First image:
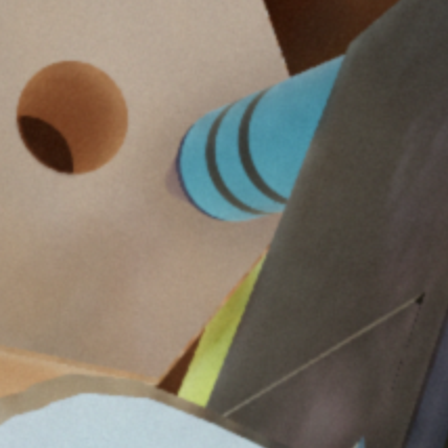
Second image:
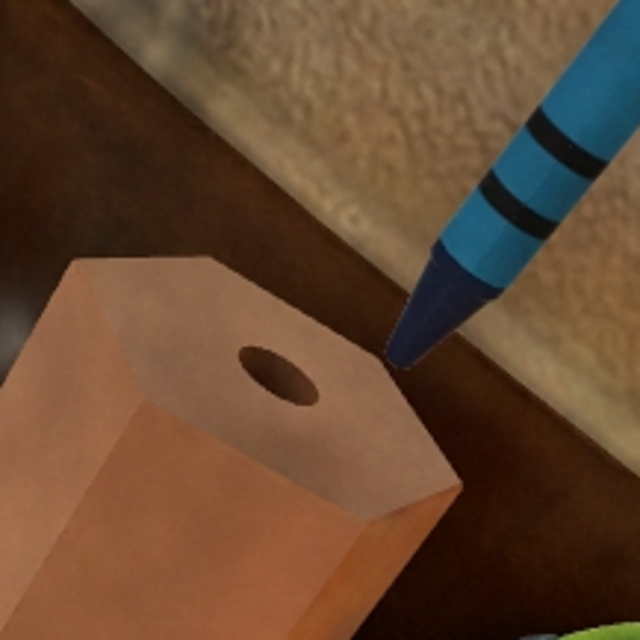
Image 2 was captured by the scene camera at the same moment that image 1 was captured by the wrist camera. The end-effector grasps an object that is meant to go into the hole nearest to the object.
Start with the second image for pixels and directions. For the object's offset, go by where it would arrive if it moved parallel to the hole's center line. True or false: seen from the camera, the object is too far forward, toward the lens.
True
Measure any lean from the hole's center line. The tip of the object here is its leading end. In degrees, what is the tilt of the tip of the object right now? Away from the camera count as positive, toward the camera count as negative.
+4°
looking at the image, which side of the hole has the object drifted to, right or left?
right
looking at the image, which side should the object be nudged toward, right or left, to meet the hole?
left
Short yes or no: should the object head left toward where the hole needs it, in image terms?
Yes
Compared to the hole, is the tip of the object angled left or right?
Left.
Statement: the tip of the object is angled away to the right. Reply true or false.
false
